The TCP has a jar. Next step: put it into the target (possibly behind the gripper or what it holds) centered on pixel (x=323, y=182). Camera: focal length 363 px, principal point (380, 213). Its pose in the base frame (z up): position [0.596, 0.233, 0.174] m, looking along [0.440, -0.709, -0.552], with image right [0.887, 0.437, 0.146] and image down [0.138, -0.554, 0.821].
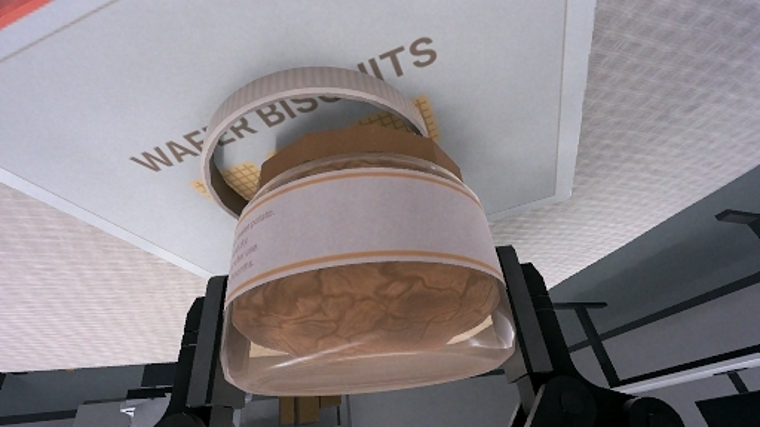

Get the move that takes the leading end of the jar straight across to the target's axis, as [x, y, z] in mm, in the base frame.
[-13.7, -1.0, 0.0]
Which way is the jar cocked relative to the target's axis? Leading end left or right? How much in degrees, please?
3.3° right
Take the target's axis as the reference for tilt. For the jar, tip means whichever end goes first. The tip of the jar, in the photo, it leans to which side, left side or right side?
right
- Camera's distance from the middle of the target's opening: 13.7 cm
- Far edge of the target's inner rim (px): (332, 235)
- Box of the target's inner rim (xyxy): [209, 97, 425, 236]
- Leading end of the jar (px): (359, 197)
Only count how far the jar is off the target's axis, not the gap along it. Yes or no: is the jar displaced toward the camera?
No
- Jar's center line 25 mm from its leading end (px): (364, 258)
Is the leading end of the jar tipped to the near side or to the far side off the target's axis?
Near side
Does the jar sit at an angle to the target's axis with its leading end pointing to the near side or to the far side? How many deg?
2.6° to the near side
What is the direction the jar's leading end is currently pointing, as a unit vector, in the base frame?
[0.03, 0.07, -1.00]
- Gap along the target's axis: 5 mm
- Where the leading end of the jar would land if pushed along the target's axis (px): (358, 187)
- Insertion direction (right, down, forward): [-0.15, -0.82, 0.55]
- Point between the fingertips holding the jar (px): (362, 258)
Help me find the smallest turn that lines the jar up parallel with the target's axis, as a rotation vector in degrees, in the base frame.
[-4, 2, 0]
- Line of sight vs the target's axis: 50.6°
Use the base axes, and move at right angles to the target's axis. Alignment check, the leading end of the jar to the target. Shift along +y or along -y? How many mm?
1 mm -y
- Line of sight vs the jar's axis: 56.1°
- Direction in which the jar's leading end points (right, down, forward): [-0.09, -0.85, 0.52]
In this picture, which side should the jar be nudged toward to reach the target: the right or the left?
It should be nudged toward the left.
